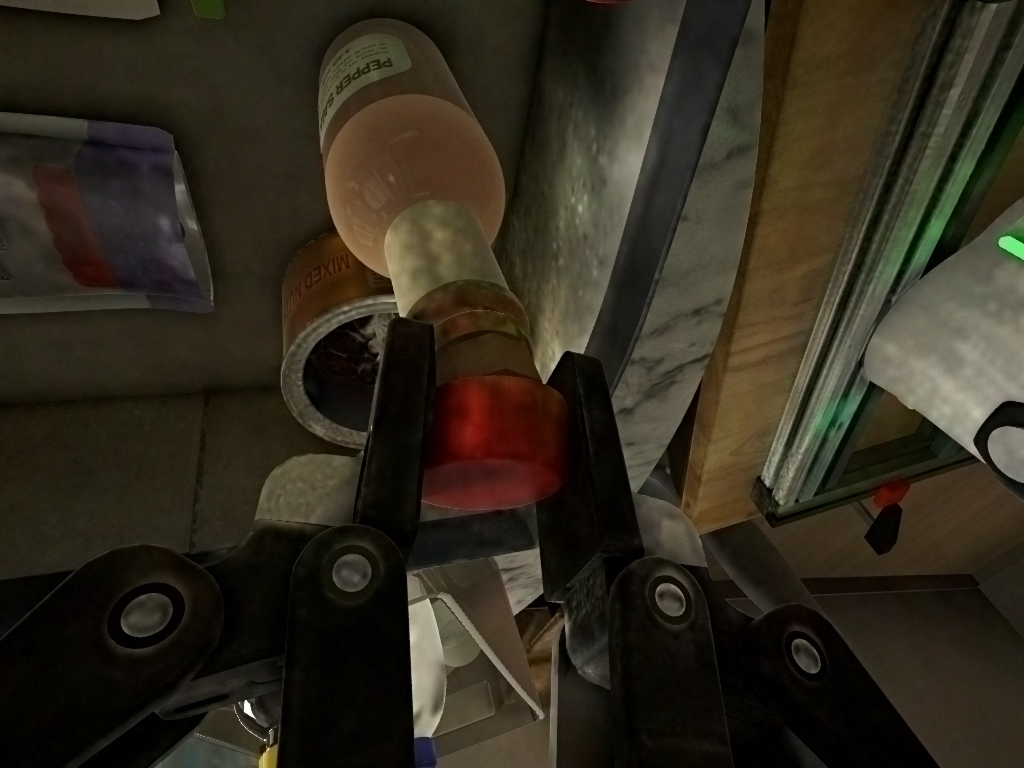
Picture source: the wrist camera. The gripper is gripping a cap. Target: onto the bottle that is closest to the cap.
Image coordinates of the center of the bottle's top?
(493, 411)
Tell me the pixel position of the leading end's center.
(489, 412)
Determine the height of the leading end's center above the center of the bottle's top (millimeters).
5.1 mm
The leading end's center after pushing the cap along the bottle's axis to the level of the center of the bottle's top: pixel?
(482, 391)
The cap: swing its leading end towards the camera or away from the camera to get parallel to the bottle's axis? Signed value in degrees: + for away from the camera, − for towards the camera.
11.3
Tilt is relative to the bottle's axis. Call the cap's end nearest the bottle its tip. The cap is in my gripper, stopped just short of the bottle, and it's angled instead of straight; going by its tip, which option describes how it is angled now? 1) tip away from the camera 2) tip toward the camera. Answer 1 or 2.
2
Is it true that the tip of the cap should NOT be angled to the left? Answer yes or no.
no
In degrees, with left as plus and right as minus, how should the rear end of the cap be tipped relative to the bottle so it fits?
-15.7°
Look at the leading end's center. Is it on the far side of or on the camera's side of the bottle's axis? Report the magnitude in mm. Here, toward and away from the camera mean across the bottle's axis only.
camera's side, 6.1 mm
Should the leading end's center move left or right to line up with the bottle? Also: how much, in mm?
right, 0.8 mm
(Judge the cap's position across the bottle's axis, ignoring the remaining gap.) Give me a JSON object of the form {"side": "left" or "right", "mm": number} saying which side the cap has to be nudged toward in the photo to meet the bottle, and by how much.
{"side": "right", "mm": 0.8}
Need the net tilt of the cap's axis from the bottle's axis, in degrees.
19.3 degrees
